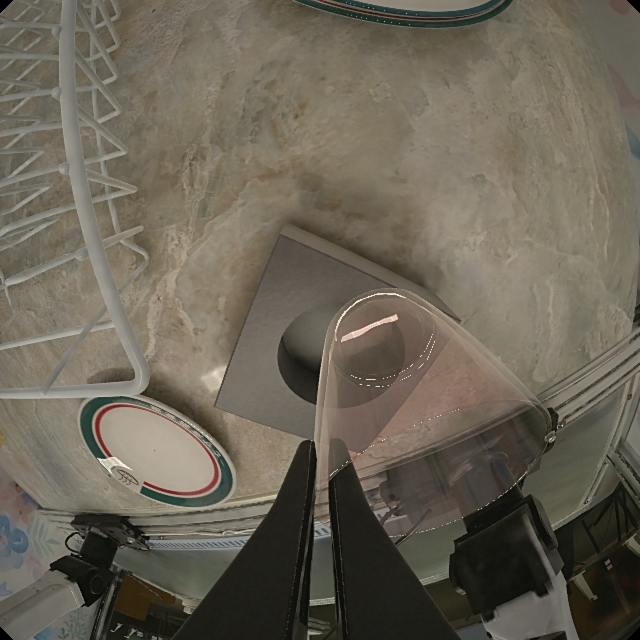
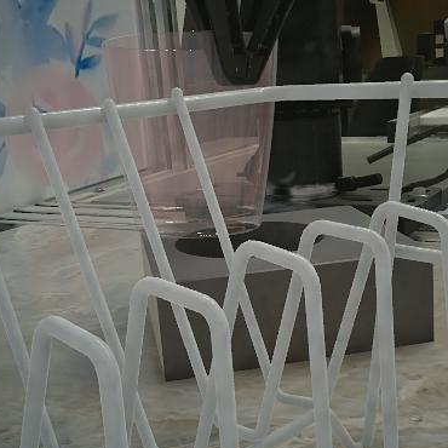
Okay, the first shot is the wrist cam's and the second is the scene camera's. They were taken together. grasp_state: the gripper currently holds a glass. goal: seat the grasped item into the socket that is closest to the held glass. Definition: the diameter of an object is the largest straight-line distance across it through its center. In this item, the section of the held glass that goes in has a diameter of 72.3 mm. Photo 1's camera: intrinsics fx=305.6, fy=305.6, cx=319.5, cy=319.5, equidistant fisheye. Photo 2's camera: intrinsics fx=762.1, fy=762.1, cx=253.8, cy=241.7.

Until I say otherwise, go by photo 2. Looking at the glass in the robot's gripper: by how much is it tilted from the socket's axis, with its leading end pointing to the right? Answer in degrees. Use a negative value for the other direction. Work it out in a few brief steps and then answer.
Leading end at [199, 229]
50 mm back along its center line: [194, 127]
If it were straight, that would be at [190, 128]
The difference has a component of 4.0 px to the right
At about 2.07 px/mm, that's 4.0 / 2.07 = 1.9 mm
Its rear end leans asin(1.9 / 50) = 2° that way, so its leading end points to the left
Answer: -2
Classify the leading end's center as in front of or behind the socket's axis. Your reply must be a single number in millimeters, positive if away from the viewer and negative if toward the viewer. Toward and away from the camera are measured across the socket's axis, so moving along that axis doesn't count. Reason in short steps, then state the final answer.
Photo 2: leading end at [199, 229], socket at [249, 238]
Photo 1: leading end at [381, 339], socket at [342, 360]
Let g be the gap along the axis, d the offset away from photo 2's camera, and s the offset to the right in photo 2
s ≈ -24.5 mm
In photo 2 it looks 6.2 mm out along the axis: 0.97 g + 0.23 d + 0.01 s = 6.2
In photo 1 it looks 22.9 mm across the axis (right is positive): 0.73 d - 0.68 s = 22.9
Solving: g = 4.6 mm, d = 8.5 mm
Answer: +8.5
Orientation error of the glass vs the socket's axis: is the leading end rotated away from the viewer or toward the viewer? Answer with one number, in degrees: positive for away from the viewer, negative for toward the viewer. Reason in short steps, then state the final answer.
If it were straight, the glass would be seen about 78° from end-on
It's seen about 82° from end-on
Its rear end leans 82 - 78 = 4° away from the viewer, so its leading end points toward the viewer
Answer: -4
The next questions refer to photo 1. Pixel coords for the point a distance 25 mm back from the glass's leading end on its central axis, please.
[394, 367]
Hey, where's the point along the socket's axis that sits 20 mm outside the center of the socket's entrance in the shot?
[345, 381]
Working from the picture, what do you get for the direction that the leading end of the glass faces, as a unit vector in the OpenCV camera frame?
[-0.07, -0.49, 0.87]
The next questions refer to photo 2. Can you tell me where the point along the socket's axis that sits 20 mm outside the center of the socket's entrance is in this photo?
[246, 198]
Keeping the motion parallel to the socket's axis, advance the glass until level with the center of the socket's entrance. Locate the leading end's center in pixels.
[200, 238]
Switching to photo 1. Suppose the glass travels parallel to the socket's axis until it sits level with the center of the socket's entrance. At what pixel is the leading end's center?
[380, 335]
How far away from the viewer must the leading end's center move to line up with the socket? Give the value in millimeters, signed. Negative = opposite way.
+9.1
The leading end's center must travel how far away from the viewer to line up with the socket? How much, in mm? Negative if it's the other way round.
+9.1
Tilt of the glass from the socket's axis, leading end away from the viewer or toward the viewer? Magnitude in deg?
5° toward
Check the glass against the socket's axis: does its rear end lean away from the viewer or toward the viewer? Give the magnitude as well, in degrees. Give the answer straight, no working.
5° away
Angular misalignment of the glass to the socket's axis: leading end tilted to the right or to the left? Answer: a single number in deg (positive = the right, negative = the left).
-1
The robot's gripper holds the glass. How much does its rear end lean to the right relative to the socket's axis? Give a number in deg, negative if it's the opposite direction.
+1
